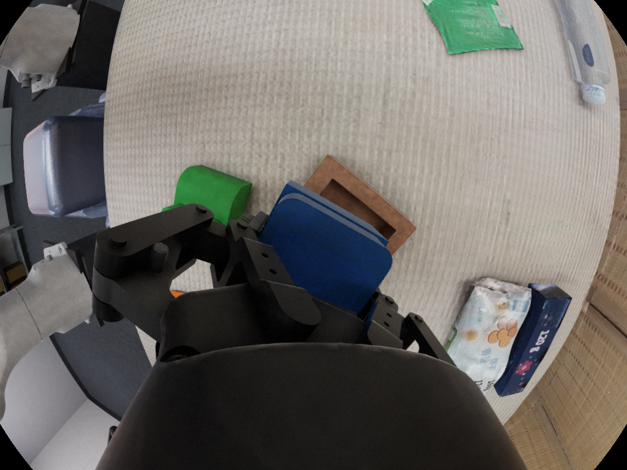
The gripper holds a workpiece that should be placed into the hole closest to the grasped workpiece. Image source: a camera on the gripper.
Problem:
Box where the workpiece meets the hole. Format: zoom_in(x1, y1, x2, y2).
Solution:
zoom_in(210, 130, 480, 400)
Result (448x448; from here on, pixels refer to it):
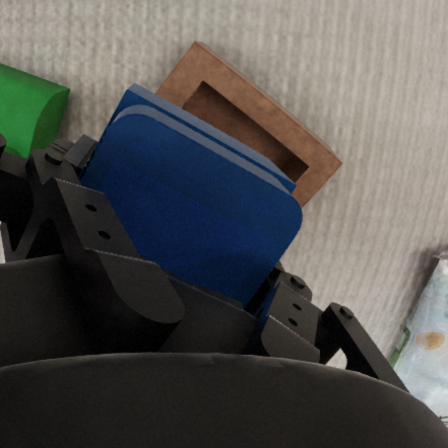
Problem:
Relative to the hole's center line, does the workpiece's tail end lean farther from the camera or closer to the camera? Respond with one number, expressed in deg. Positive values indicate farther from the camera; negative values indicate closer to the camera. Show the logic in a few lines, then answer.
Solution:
If it were straight, the workpiece would be seen about 22° from end-on
It's seen about 18° from end-on
Its tail end leans 22 - 18 = 4° closer to the camera, so its leading end points farther from the camera
=> -4
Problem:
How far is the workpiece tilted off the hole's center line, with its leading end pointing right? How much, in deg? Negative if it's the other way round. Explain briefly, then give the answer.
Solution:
Leading end at (164, 187)
50 mm back along its center line: (167, 238)
If it were straight, that would be at (136, 242)
The difference has a component of 27.8 px right
At about 3.36 px/mm, that's 27.8 / 3.36 = 8.3 mm
Its tail end leans asin(8.3 / 50) = 10° that way, so its leading end points left
=> -10
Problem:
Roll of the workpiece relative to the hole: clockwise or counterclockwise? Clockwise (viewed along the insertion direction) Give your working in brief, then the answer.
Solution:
Across its leading end, its midline runs from (96, 151) to (229, 221)
Matched to the hole, that would run from (101, 142) to (223, 228)
So it's rolled about 8° counterclockwise
=> counterclockwise
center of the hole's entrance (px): (214, 175)
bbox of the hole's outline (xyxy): [123, 80, 309, 258]
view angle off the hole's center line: 18°
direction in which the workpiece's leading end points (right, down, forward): [-0.03, -0.27, 0.96]
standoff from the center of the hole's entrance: 32.0 mm
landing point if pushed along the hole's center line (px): (176, 165)
